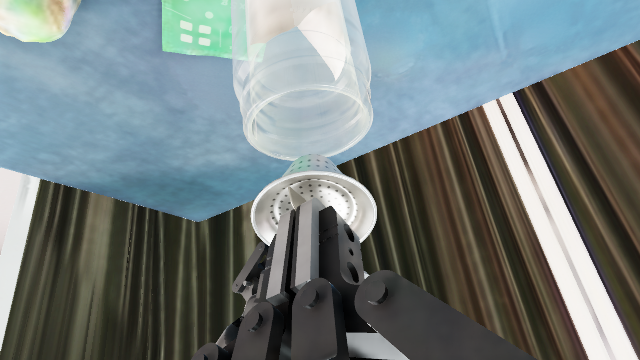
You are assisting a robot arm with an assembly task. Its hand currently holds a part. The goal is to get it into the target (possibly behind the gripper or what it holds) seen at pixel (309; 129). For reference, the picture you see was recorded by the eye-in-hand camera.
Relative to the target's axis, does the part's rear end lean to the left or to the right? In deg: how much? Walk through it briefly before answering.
Leading end at (312,172)
10 mm back along its center line: (313,188)
If it were straight, that would be at (315,194)
The difference has a component of 1.4 px to the left
At about 2.45 px/mm, that's 1.4 / 2.45 = 0.6 mm
Its rear end leans asin(0.6 / 10) = 3° that way, so its leading end points to the right
Answer: Left, 3 deg

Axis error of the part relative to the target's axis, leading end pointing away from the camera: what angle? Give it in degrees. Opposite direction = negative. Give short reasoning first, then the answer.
If it were straight, the part would be seen about 62° from end-on
It's seen about 40° from end-on
Its rear end leans 62 - 40 = 22° nearer to the camera, so its leading end points further from the camera
Answer: 22

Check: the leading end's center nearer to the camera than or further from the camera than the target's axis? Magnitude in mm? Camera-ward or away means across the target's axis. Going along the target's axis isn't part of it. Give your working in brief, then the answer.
Leading end at (312,172), target at (309,129)
Gap along the axis ≈ 17.2 mm
Pushed straight in, it lands at (308,139)
Its miss has a component of 9.5 px further from the camera
Scale that way ≈ 1.28 px/mm
Offset = 9.5 / 1.28 = 7.4 mm
Answer: Further, 7.4 mm

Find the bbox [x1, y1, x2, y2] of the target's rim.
[251, 90, 366, 158]

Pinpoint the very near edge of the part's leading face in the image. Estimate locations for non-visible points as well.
(310,152)

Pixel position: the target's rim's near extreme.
(304,91)

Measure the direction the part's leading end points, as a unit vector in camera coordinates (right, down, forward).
[-0.04, -0.66, 0.75]

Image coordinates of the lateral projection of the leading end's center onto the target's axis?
(314,164)
